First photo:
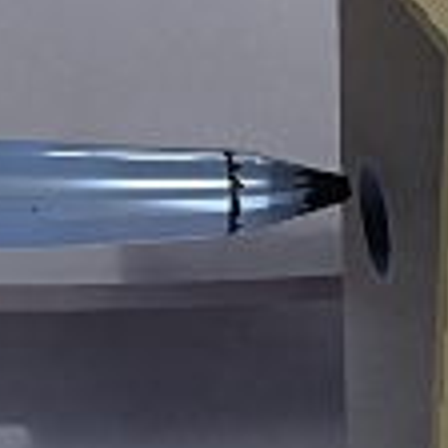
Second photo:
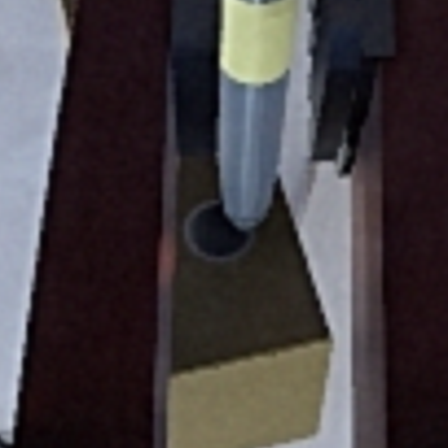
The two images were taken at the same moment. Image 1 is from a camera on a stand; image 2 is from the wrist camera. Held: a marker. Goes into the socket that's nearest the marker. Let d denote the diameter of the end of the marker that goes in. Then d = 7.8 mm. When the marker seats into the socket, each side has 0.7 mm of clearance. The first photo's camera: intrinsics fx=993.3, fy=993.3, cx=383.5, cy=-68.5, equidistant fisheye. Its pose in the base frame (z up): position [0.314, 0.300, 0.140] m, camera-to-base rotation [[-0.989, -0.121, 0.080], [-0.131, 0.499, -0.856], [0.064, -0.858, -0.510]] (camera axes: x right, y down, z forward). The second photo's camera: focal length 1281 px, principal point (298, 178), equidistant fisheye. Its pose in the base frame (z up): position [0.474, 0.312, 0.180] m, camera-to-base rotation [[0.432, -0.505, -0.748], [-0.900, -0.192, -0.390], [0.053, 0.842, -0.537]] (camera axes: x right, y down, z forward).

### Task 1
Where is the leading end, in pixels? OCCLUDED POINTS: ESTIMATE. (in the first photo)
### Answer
(347, 187)
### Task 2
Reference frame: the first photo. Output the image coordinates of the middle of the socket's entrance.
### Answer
(373, 219)
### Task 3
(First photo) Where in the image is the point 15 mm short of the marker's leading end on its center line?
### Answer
(165, 194)
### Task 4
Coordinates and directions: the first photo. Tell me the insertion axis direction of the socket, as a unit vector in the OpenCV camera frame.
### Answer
[0.96, -0.08, 0.26]
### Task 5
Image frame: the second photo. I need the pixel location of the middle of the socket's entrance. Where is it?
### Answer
(219, 230)
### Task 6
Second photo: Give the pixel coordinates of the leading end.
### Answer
(244, 226)
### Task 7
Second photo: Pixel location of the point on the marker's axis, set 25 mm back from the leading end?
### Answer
(249, 153)
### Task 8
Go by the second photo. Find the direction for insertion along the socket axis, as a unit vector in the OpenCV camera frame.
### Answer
[-0.05, 0.54, 0.84]
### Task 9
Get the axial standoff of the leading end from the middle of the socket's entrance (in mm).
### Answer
1 mm
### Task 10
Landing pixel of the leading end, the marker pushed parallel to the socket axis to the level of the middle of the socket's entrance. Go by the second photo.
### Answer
(244, 230)
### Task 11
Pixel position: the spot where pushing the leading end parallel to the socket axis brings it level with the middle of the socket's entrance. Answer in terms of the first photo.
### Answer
(362, 185)
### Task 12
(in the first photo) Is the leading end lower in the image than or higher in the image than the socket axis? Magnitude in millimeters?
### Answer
Higher, 3 mm
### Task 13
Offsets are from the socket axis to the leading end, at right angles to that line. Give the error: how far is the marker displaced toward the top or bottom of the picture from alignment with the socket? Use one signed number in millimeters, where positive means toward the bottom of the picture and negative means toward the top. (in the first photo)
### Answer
-3 mm
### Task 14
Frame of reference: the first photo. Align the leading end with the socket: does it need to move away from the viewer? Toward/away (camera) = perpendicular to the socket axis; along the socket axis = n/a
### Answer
No
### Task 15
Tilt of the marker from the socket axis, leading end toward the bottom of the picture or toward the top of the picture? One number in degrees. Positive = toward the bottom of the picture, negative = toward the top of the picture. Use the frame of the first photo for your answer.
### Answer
5
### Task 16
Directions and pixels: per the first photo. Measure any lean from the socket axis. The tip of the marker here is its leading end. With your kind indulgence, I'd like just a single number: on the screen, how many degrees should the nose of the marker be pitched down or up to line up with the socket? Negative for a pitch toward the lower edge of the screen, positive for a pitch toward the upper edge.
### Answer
+5°
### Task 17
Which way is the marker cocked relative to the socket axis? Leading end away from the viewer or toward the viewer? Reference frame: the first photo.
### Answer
Away
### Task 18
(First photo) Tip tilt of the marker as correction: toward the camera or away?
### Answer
As correction, the tip should be tilted 5° toward the camera.
